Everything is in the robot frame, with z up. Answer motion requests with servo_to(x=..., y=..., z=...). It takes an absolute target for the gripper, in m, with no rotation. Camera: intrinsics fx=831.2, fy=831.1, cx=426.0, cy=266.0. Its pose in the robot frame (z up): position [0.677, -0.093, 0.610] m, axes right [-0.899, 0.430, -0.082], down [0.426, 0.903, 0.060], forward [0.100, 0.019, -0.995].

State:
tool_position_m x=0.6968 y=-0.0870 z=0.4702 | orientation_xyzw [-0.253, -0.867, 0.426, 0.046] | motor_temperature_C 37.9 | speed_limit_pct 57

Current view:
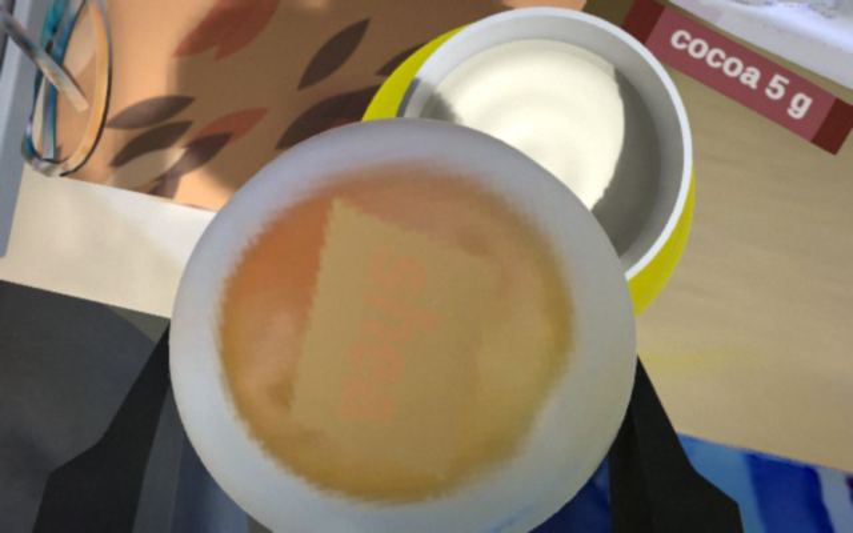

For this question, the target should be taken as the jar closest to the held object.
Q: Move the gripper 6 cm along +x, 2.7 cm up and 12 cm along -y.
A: servo_to(x=0.7568, y=-0.2070, z=0.4972)
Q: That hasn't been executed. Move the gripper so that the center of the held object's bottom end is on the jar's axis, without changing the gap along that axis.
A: servo_to(x=0.6625, y=-0.1040, z=0.4702)
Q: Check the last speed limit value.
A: 57%
